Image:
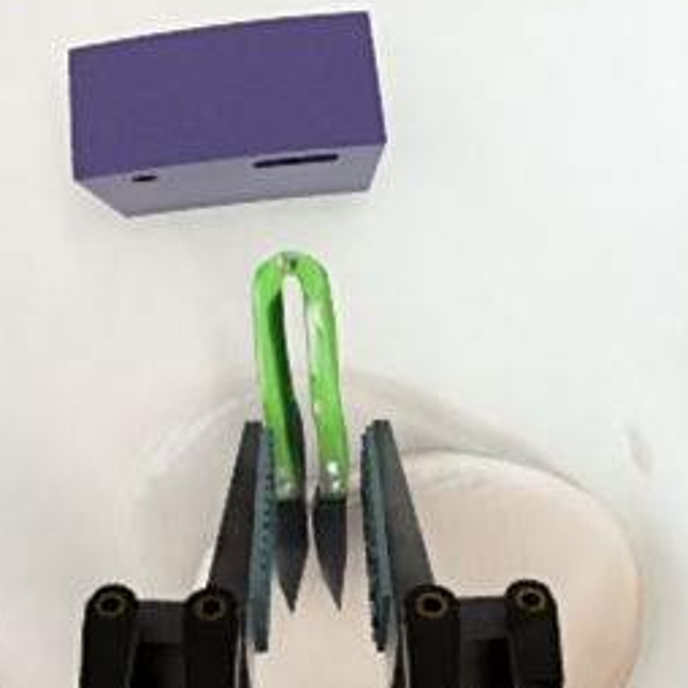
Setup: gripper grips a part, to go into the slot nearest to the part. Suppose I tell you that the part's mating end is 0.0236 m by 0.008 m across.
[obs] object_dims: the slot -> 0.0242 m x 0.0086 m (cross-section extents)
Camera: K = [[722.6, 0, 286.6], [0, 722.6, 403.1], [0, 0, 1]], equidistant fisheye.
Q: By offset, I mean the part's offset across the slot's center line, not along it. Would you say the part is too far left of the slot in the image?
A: Yes
